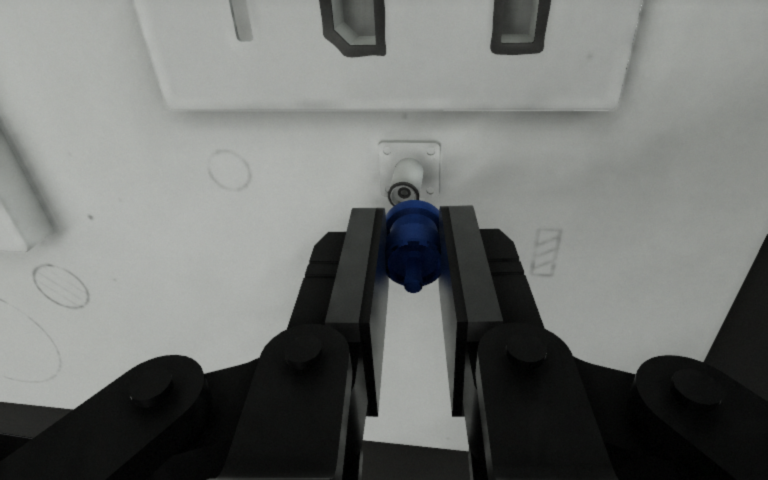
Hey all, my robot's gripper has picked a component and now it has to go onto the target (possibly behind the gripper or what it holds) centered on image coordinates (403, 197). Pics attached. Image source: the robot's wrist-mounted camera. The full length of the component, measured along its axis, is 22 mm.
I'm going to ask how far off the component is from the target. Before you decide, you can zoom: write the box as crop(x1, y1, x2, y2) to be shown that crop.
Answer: crop(360, 180, 510, 330)
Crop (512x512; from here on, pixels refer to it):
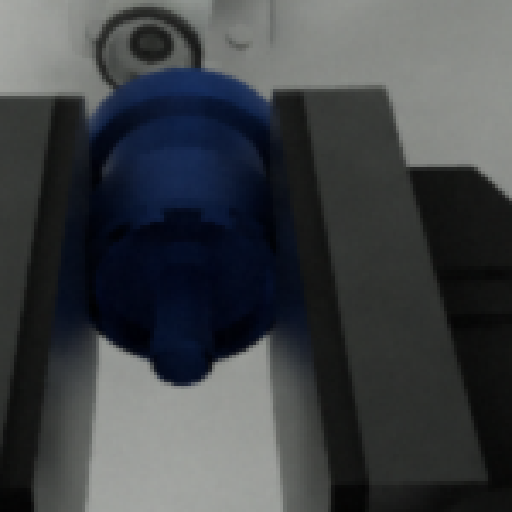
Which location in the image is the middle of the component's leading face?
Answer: (183, 152)
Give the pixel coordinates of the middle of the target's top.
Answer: (147, 58)
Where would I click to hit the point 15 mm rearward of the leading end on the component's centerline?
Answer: (185, 287)
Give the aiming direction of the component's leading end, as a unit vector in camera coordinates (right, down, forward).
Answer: [0.05, -0.59, 0.81]
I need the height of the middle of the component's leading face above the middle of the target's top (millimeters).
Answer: 12.9
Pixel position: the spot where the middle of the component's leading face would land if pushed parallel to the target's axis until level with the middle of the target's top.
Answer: (199, 62)
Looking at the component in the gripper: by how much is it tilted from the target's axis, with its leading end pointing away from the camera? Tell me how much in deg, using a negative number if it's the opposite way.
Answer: -1
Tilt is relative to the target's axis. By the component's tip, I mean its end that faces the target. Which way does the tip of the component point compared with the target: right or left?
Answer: Left
